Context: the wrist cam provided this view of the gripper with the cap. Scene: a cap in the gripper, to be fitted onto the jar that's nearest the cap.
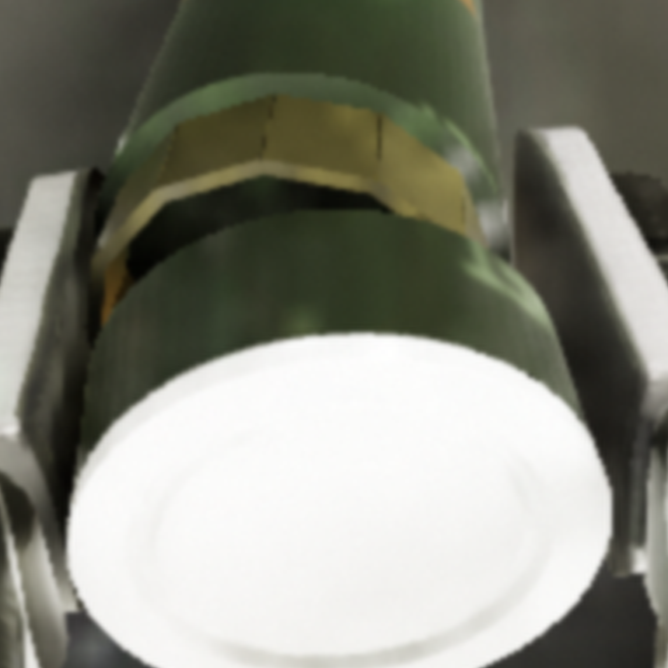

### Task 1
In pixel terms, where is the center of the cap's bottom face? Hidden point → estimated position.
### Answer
(325,397)

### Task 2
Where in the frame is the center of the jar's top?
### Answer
(287,339)

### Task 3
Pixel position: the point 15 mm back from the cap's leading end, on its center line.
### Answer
(341,554)

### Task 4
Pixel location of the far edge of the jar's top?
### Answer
(268,489)

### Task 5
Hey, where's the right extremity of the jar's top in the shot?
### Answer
(497,370)

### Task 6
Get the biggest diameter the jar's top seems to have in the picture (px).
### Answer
415 px

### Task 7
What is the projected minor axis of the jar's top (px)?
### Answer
322 px

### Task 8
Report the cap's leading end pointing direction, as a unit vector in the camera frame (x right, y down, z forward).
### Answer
[-0.04, -0.51, 0.86]

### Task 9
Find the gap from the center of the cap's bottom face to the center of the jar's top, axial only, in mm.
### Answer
4 mm

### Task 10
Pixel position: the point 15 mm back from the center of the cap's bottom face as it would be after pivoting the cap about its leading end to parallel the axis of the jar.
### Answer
(309,544)

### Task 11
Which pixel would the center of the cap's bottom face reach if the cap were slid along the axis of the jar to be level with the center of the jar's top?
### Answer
(328,362)

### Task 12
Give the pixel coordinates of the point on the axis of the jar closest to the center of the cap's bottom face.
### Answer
(281,374)

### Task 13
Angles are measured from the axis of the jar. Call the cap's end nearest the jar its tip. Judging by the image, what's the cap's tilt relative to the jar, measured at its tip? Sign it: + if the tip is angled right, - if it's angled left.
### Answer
-9°

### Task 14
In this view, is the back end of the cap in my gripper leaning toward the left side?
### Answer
No

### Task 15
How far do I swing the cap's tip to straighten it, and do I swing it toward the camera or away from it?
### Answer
3°, away from the camera

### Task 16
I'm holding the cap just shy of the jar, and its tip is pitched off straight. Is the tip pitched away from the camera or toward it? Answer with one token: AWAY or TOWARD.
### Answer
TOWARD

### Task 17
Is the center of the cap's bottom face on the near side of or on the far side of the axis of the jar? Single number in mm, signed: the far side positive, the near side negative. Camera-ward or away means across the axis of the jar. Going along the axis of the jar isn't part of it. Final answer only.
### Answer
2

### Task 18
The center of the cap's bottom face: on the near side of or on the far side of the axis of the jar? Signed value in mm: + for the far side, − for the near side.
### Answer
2
